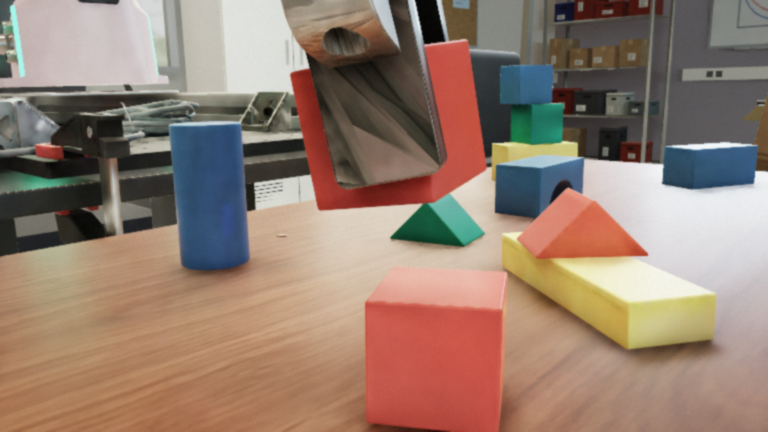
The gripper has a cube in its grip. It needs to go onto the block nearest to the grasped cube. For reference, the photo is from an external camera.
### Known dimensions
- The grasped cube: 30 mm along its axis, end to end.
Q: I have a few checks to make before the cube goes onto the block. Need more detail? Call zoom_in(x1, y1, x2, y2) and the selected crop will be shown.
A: zoom_in(260, 90, 600, 430)
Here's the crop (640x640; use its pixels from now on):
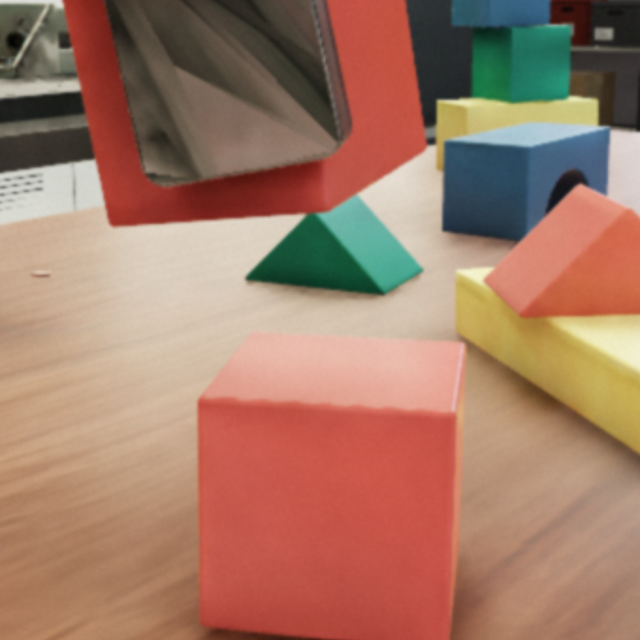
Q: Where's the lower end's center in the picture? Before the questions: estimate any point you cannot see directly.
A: (273, 188)
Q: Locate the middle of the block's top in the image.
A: (340, 367)
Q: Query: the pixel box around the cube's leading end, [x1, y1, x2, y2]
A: [107, 150, 429, 229]
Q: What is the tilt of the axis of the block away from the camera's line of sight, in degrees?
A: 72°
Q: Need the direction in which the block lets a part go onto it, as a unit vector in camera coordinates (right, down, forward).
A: [0.02, 0.98, 0.20]
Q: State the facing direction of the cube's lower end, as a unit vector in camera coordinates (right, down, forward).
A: [0.19, 0.96, 0.21]
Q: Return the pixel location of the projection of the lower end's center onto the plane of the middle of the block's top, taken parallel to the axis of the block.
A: (275, 371)
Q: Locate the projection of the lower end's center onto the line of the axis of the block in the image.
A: (340, 185)
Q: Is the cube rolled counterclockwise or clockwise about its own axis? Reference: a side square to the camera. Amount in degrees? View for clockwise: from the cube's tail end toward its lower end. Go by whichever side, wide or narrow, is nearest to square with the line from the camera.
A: Clockwise, 30°
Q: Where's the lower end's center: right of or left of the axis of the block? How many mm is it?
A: Left, 8 mm
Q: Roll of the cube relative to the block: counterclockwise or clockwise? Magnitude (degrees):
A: Clockwise, 17°
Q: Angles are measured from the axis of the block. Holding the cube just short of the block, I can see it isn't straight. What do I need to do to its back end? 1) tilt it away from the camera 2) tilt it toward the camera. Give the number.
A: 1
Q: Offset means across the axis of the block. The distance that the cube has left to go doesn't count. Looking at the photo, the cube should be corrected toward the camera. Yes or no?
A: No
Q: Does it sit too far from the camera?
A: No.
